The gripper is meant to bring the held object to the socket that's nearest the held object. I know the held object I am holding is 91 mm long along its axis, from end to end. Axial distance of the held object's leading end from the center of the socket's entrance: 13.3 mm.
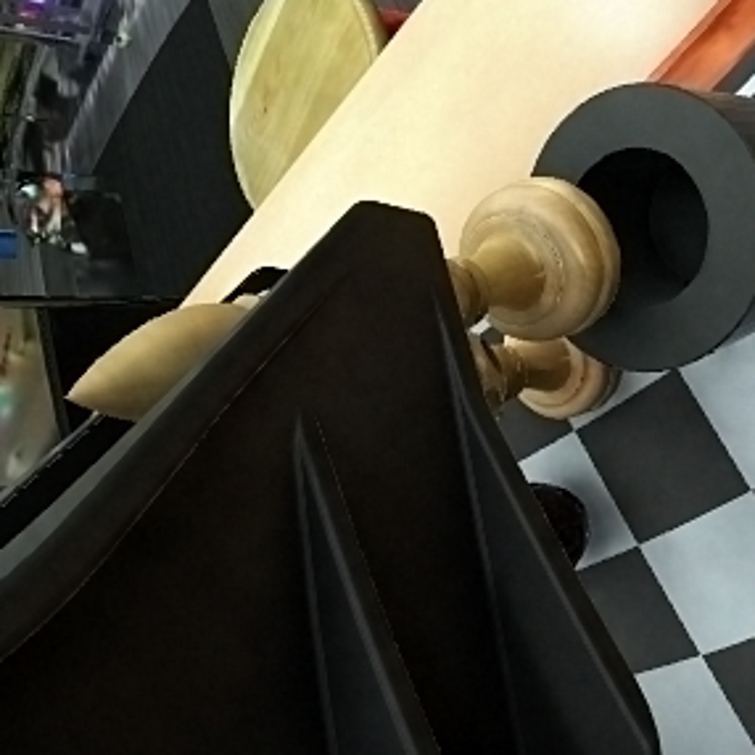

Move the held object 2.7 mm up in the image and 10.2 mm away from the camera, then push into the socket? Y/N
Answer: No. That move goes the wrong way. Tilt the held object's tail end 9° up in the image and 3° away from the camera, pivoting on its leading end. Shift the held object 2.7 mm up in the image and 10.2 mm toward the camera. Then push it straight in.
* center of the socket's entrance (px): x=633, y=229
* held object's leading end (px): x=550, y=255
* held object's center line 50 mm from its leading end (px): x=344, y=332
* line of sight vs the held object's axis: 36°
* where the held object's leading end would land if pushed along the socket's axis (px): x=591, y=249
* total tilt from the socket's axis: 9°
